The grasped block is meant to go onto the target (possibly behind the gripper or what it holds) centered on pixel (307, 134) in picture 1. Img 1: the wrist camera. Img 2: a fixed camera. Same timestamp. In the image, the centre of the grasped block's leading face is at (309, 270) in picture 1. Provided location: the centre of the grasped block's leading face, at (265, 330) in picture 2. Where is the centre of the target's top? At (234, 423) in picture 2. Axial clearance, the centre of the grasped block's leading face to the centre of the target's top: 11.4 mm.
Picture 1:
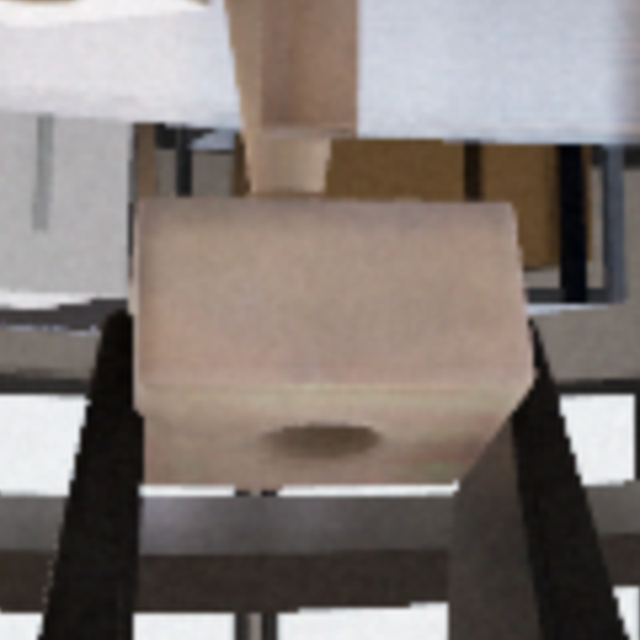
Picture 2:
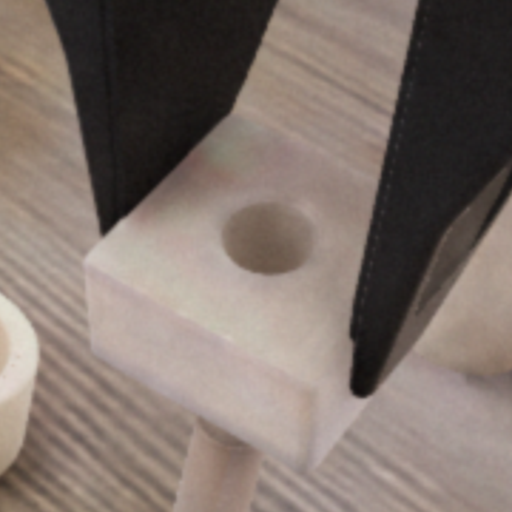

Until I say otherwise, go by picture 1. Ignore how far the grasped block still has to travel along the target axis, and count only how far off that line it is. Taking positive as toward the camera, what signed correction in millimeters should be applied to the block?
+3 mm
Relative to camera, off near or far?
Far
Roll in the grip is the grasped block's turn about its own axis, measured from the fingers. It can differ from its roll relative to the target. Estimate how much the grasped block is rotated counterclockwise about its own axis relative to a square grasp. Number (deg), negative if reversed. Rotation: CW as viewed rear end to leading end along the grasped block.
0
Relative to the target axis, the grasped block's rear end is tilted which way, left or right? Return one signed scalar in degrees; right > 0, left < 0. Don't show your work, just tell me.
+3
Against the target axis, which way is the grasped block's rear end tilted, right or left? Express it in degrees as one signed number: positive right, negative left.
+3
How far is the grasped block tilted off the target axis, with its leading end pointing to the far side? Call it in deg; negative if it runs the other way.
+20
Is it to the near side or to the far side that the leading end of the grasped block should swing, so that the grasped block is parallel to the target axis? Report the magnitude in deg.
20 degrees to the near side
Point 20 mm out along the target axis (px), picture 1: (306, 369)
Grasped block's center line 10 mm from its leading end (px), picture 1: (315, 379)
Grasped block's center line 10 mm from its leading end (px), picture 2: (266, 272)
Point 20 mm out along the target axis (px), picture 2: (272, 280)
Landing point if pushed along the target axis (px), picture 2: (244, 409)
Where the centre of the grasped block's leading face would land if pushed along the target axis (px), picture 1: (310, 140)
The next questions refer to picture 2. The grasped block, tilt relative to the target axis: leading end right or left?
Right
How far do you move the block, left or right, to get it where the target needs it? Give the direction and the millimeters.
1 mm left
